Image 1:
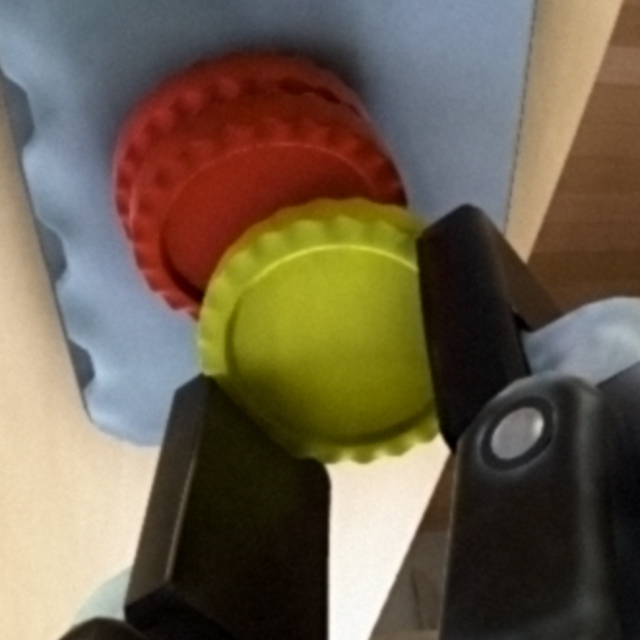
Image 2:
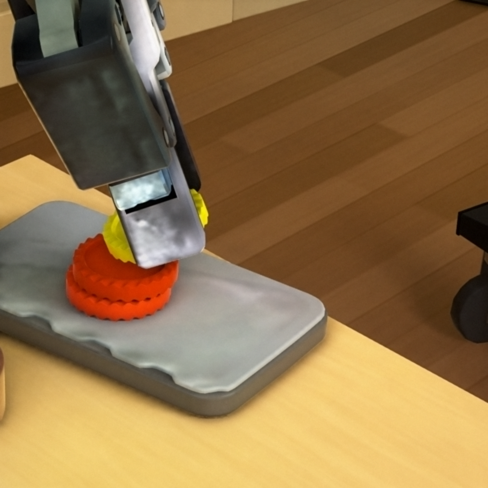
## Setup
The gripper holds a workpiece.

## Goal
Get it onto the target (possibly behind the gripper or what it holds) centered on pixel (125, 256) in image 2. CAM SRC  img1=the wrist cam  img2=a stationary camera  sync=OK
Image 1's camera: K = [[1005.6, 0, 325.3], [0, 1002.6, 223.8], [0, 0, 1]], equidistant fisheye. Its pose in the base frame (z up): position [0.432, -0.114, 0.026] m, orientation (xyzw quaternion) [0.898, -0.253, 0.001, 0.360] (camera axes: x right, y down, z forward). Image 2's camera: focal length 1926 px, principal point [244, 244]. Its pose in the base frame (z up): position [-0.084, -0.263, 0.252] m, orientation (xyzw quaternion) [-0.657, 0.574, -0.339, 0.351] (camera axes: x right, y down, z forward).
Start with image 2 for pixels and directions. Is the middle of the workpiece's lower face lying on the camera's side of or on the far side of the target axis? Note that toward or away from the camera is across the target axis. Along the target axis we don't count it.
far side

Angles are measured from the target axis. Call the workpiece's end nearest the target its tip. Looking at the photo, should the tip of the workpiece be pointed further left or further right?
It should be pointed further left.

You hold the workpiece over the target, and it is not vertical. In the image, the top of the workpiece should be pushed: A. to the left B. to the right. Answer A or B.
B
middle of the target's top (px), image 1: [272, 236]
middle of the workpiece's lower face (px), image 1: [344, 324]
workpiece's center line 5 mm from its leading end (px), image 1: [343, 347]
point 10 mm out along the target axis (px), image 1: [286, 298]
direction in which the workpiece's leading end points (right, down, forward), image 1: [0.04, -0.42, 0.90]
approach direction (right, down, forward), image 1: [-0.18, -0.65, 0.74]
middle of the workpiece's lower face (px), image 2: [158, 231]
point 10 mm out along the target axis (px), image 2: [126, 228]
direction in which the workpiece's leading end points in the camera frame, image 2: [0.31, 0.79, 0.52]
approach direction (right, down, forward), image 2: [-0.04, 0.85, 0.52]
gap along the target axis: 8.2 mm
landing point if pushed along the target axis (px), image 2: [158, 254]
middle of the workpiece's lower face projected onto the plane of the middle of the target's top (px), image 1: [330, 275]

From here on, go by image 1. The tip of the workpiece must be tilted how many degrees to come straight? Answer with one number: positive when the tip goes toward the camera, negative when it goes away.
+18°

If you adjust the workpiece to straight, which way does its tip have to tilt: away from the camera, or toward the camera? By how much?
Toward the camera, 18 degrees
